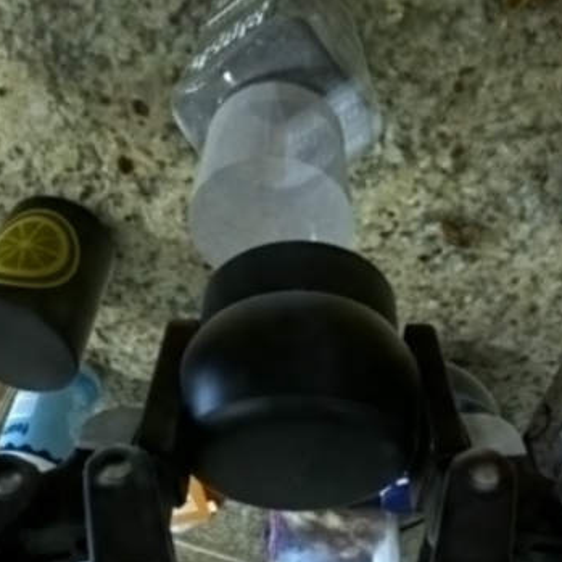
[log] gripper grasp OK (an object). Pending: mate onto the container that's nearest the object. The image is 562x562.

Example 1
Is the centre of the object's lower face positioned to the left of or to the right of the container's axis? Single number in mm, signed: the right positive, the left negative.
7.4

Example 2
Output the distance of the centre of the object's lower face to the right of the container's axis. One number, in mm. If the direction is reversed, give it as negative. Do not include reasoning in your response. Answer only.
7.4

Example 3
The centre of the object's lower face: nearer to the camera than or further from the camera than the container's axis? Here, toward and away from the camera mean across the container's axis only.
Further

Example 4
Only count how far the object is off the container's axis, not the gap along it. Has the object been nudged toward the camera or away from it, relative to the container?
Away from it

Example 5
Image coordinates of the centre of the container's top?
(270, 228)

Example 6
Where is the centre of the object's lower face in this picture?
(298, 314)

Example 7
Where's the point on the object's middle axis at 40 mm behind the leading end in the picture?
(296, 459)

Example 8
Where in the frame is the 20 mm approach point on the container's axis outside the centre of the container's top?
(267, 284)

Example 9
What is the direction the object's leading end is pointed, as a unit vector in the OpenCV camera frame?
[0.04, -0.57, 0.82]

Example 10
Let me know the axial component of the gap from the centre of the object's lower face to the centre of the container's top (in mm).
15.5 mm

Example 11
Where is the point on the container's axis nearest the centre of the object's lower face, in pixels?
(268, 271)

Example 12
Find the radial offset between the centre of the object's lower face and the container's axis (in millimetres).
16.1 mm
